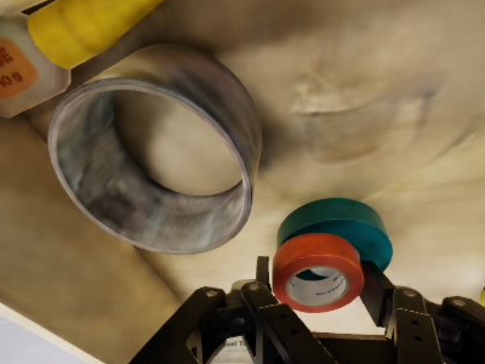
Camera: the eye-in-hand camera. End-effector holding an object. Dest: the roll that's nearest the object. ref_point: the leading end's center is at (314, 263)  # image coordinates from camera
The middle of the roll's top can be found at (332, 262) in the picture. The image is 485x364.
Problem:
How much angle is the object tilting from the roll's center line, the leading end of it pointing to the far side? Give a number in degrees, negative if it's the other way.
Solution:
4
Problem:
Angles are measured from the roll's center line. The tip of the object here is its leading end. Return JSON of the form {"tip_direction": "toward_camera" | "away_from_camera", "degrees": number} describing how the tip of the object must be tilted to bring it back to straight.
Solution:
{"tip_direction": "toward_camera", "degrees": 4}
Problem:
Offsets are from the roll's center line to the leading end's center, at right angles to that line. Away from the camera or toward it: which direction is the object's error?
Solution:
Toward the camera.
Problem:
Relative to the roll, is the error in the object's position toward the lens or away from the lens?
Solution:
Toward the lens
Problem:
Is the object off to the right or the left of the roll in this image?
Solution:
The left
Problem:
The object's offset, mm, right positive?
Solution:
-11 mm
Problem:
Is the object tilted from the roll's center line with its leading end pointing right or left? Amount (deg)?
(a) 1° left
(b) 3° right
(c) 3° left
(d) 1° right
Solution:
c
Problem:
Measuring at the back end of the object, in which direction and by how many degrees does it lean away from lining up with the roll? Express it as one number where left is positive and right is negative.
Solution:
-3°
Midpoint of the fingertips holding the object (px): (313, 270)
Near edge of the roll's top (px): (329, 219)
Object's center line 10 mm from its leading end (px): (315, 275)
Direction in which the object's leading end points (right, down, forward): [0.05, -0.67, 0.74]
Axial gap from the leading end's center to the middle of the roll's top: 4 mm
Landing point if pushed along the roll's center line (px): (313, 258)
